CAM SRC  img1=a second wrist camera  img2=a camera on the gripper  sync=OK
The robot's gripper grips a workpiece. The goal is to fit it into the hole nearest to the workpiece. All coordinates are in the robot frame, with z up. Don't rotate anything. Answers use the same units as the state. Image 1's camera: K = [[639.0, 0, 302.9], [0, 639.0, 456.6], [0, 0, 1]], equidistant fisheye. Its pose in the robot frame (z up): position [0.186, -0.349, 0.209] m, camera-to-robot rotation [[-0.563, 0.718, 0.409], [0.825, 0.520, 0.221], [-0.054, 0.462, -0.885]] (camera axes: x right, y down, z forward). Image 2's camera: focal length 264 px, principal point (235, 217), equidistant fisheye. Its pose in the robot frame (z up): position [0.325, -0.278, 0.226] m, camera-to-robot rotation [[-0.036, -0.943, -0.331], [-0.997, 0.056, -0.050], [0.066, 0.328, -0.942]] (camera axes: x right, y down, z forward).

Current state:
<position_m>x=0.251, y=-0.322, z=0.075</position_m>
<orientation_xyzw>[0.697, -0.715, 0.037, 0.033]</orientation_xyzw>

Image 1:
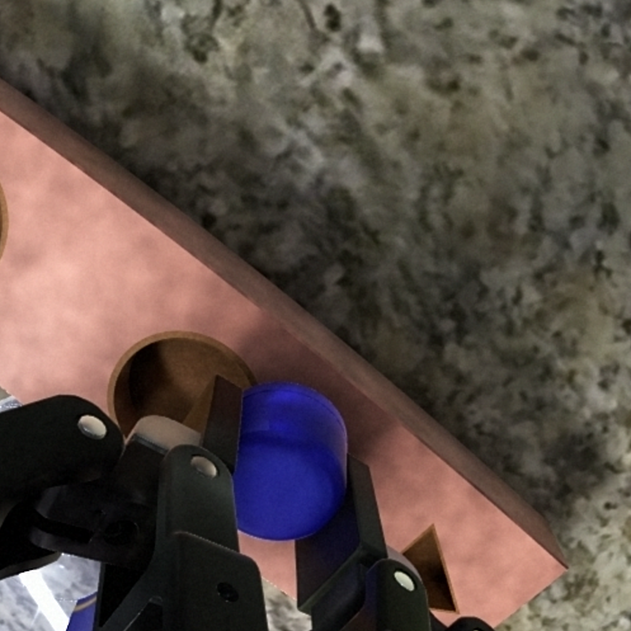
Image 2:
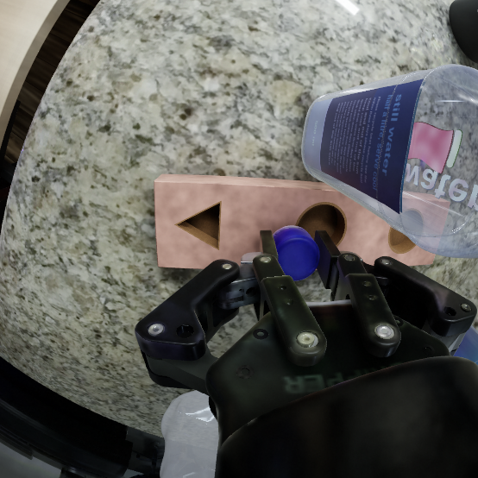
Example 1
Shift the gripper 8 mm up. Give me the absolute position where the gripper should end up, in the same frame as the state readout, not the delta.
x=0.251, y=-0.322, z=0.083

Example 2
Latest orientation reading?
[0.697, -0.715, 0.037, 0.033]

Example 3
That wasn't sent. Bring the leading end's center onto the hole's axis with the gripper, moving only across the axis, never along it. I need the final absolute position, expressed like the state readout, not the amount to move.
x=0.260, y=-0.345, z=0.075
